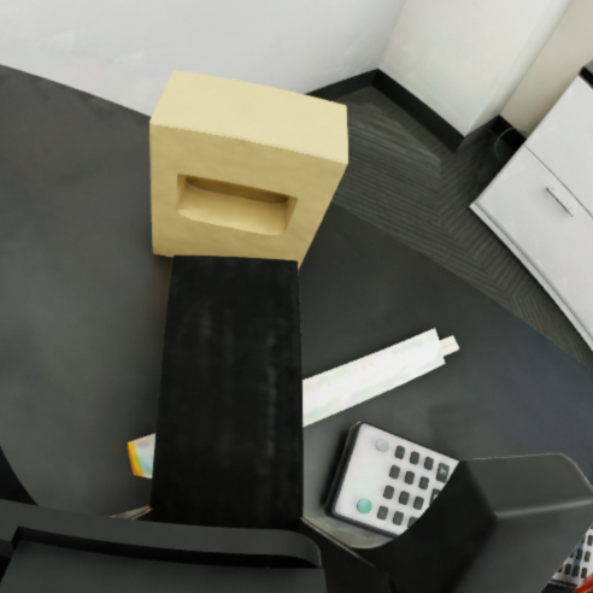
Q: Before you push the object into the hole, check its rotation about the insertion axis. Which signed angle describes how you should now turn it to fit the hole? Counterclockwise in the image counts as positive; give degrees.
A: -7°

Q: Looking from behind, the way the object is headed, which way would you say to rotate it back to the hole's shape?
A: Clockwise.

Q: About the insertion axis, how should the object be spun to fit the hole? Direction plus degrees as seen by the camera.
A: CW 7°

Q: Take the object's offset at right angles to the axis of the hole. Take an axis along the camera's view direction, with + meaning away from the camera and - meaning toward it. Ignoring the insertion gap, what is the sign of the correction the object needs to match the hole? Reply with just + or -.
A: -

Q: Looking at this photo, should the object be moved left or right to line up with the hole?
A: It should be moved left.

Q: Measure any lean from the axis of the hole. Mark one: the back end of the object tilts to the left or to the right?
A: right

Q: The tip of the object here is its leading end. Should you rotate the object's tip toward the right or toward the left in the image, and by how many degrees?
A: Toward the right, 7°
